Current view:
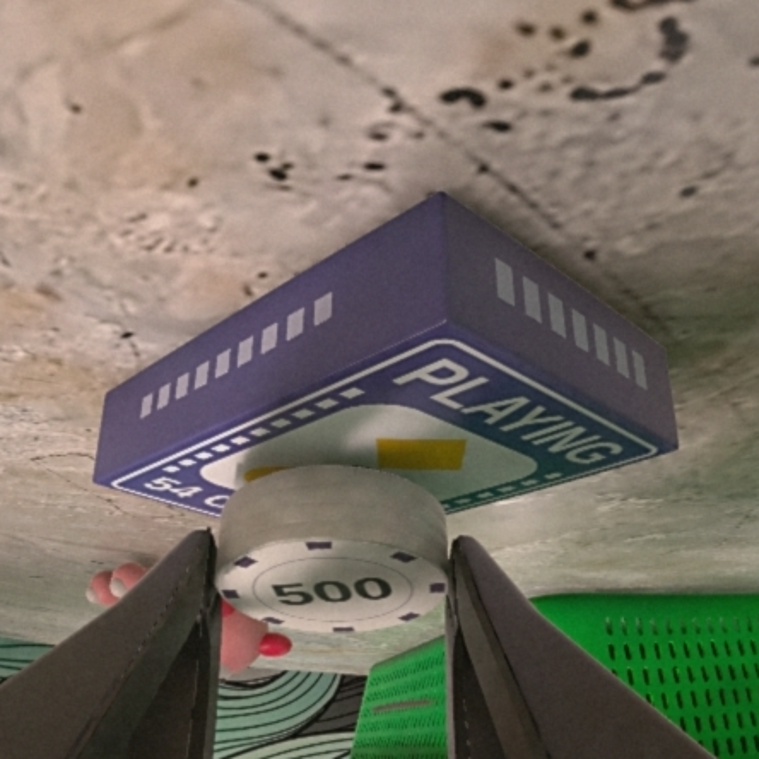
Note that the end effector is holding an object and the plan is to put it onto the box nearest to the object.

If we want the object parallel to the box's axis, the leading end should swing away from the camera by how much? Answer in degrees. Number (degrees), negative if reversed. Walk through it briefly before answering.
Leading end at (333, 523)
10 mm back along its center line: (332, 574)
If it were straight, that would be at (331, 578)
The difference has a component of 2.6 px toward the camera
At about 1.2 px/mm, that's 2.6 / 1.2 = 2.2 mm
Its tail end leans asin(2.2 / 10) = 13° that way, so its leading end points away from the camera
Answer: -13
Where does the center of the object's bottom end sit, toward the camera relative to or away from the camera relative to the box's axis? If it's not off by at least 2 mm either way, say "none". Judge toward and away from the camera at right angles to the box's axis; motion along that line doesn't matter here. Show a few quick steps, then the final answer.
Leading end at (333, 523), box at (365, 472)
Gap along the axis ≈ 7.3 mm
Pushed straight on, it lands at (334, 485)
Its miss has a component of 13.3 px away from the camera
Scale that way ≈ 1.81 px/mm
Offset = 13.3 / 1.81 = 7.3 mm
Answer: away
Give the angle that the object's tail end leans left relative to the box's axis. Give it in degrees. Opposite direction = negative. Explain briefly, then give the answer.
Leading end at (333, 523)
10 mm back along its center line: (332, 574)
If it were straight, that would be at (331, 578)
The difference has a component of 1.0 px right
At about 5.79 px/mm, that's 1.0 / 5.79 = 0.2 mm
Its tail end leans asin(0.2 / 10) = 1° that way, so its leading end points left
Answer: -1
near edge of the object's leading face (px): (332, 463)
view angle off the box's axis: 71°
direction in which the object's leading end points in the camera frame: [0.02, -0.78, 0.62]
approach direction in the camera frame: [0.04, -0.90, 0.44]
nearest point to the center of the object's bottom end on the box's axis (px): (364, 513)
